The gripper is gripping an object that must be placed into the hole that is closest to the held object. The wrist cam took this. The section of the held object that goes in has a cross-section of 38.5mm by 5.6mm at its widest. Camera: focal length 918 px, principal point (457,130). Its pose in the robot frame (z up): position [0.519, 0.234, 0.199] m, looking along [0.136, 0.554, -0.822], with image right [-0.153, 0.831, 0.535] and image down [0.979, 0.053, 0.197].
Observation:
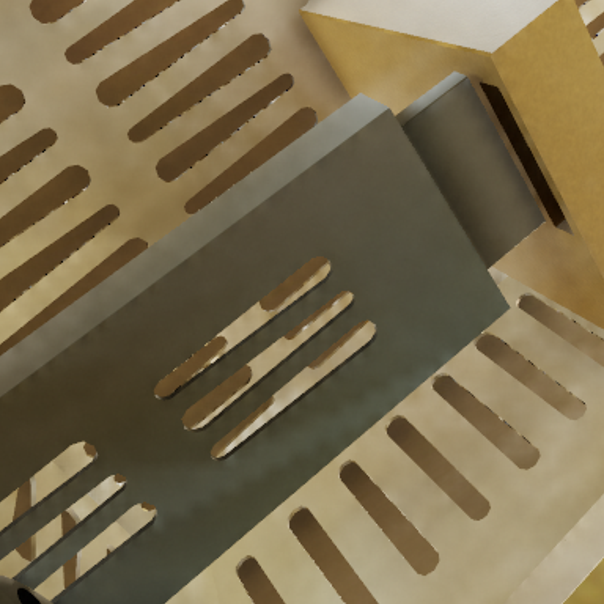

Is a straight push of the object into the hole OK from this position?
No. Tilt the object's rear end 2° toward the bottom of the picture and 4° nearer to the camera, pivoting on its leading end. Shift the object 5.4 mm toward the bottom of the picture. Then push it straight in.
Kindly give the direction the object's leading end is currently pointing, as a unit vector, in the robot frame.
[-0.66, 0.75, 0.08]
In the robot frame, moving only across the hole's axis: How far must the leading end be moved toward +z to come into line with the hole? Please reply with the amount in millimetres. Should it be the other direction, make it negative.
2.7
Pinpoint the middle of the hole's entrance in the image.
(528,161)
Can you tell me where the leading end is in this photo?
(501,149)
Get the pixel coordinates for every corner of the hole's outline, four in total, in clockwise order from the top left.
(478,81), (498,87), (574,236), (554,226)
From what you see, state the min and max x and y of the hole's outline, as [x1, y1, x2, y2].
[478, 81, 574, 236]
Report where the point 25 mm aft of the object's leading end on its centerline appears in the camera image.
(406,224)
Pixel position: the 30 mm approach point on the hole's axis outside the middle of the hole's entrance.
(419,256)
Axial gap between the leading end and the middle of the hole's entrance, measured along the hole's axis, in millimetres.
2.7 mm
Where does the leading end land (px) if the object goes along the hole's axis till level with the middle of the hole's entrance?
(511,141)
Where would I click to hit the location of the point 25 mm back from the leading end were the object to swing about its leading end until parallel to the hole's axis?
(410,227)
